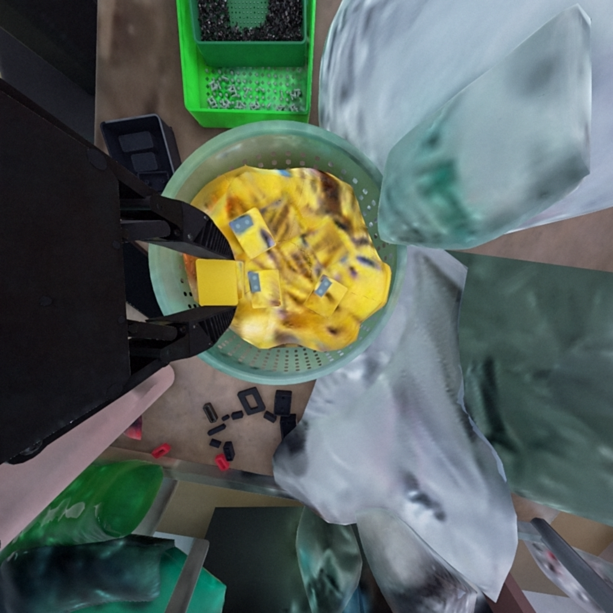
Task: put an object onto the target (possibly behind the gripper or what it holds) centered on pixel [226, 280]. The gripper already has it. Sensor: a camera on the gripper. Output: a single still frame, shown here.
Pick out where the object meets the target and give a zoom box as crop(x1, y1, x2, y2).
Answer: crop(160, 230, 260, 330)
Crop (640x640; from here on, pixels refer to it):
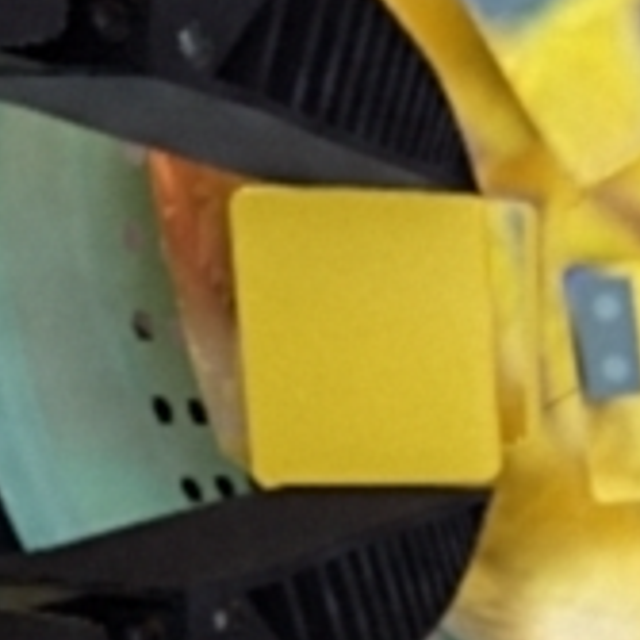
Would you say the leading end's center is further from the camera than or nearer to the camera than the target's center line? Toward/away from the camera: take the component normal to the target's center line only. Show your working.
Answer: Leading end at [378, 338], target at [429, 323]
Gap along the axis ≈ 28.3 mm
Pushed straight on, it lands at [450, 316]
Its miss has a component of 22.5 px nearer to the camera
Scale that way ≈ 6.0 px/mm
Offset = 22.5 / 6.0 = 3.8 mm
=> Nearer
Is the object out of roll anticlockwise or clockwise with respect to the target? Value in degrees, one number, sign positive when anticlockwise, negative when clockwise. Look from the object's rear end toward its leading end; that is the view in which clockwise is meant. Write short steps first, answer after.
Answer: Across its leading end, its midline runs from [368, 193] to [388, 478]
Matched to the target, that would run from [378, 194] to [378, 478]
So it's rolled about 4° anticlockwise
=> 4
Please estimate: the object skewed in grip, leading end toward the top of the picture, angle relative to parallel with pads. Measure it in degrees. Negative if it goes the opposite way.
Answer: 1
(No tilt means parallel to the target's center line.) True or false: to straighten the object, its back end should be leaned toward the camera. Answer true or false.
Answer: false
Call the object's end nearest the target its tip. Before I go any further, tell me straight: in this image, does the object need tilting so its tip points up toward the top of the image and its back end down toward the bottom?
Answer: Yes
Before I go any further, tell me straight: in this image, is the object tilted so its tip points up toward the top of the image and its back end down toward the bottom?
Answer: No
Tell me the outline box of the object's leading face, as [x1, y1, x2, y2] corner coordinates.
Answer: [245, 193, 504, 481]
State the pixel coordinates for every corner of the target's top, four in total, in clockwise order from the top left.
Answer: [324, 190], [526, 205], [529, 448], [336, 436]
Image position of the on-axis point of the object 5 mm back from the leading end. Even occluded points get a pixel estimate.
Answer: [367, 339]
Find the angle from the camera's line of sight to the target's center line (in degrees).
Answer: 22°
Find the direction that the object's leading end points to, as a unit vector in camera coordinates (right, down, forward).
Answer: [-0.14, -0.14, 0.98]
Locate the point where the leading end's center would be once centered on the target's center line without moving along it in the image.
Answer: [353, 346]
